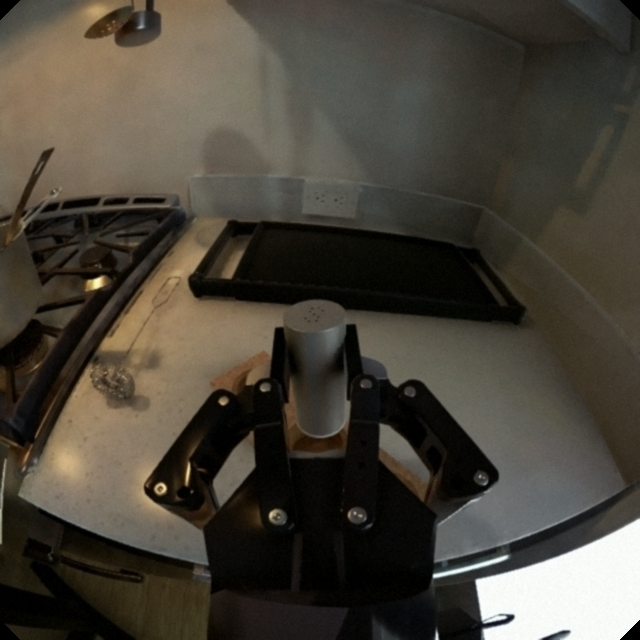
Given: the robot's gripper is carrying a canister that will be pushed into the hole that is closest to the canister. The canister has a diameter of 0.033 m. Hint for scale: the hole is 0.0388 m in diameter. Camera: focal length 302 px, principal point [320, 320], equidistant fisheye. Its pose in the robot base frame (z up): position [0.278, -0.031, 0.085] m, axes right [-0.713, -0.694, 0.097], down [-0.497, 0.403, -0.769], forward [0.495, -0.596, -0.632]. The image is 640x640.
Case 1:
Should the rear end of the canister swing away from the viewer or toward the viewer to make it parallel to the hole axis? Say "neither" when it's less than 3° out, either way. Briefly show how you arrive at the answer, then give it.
Lower end at [320, 418]
50 mm back along its center line: [317, 360]
If it were straight, that would be at [330, 369]
The difference has a component of 7.5 px away from the viewer
At about 1.35 px/mm, that's 7.5 / 1.35 = 5.6 mm
Its rear end leans asin(5.6 / 50) = 6° that way, so its lower end points toward the viewer
Answer: Toward

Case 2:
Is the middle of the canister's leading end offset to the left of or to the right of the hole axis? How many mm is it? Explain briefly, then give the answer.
Lower end at [320, 418], hole at [317, 443]
Gap along the axis ≈ 32.2 mm
Pushed straight in, it lands at [316, 440]
Its miss has a component of 1.3 px to the left
Scale that way ≈ 1.34 px/mm
Offset = 1.3 / 1.34 = 1.0 mm
Answer: 1.0 mm left

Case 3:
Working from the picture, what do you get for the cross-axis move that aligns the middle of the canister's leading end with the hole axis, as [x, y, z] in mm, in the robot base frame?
[-2.0, 1.2, 0.0]

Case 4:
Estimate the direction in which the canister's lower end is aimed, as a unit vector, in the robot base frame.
[-0.20, 0.00, -0.98]

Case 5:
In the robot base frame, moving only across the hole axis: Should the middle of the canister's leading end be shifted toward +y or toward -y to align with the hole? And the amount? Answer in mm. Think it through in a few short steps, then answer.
Move to the right ≈ 0.9 mm, along [-0.82, -0.57, 0.00]
Move away from the viewer ≈ -2.2 mm, along [0.57, -0.82, 0.00]
y: 0.9 × -0.57 + -2.2 × -0.82 = 1.3 mm
Answer: 1.3 mm +y

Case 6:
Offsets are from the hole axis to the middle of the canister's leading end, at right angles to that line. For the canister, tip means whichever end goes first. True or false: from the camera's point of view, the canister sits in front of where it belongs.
False

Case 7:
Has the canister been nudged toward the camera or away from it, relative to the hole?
Away from it

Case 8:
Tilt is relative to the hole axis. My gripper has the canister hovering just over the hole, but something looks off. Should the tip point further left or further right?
Further left.

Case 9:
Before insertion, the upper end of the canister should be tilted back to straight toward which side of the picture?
Right

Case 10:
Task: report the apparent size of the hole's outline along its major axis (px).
52

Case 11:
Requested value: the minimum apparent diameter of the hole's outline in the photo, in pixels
45

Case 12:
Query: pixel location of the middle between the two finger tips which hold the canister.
[316, 335]

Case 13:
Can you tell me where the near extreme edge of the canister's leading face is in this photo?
[316, 438]

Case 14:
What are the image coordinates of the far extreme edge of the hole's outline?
[321, 421]

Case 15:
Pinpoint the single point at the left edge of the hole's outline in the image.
[291, 438]

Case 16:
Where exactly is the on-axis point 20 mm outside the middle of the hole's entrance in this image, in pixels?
[320, 430]

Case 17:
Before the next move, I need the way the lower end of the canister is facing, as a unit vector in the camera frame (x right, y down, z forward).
[0.05, 0.85, 0.52]

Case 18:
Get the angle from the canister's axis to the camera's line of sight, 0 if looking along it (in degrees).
40

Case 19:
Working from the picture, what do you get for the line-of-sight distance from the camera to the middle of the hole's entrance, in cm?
23.0 cm

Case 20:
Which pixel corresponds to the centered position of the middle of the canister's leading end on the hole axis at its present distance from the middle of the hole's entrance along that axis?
[321, 421]
